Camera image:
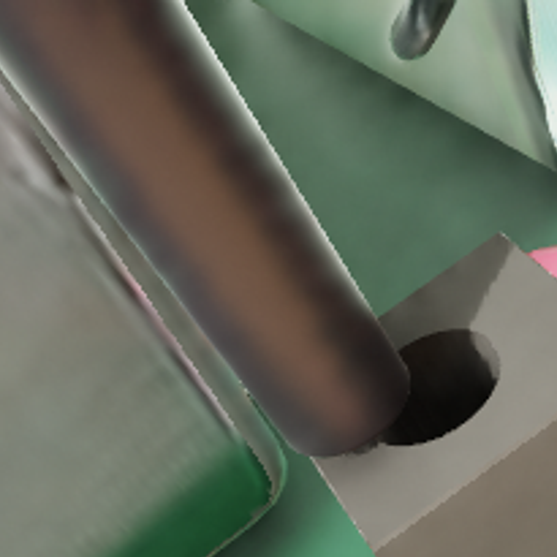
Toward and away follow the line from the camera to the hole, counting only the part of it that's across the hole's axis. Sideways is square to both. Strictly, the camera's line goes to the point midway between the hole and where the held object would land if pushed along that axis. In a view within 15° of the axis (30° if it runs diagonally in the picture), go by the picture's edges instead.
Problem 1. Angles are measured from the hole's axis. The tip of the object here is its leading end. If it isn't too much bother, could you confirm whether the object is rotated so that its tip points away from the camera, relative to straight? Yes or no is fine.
No

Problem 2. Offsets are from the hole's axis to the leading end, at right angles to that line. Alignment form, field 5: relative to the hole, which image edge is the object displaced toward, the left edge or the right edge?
Left edge

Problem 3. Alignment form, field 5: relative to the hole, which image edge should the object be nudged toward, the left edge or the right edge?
Right edge

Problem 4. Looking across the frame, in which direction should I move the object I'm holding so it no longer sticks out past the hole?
To the right.
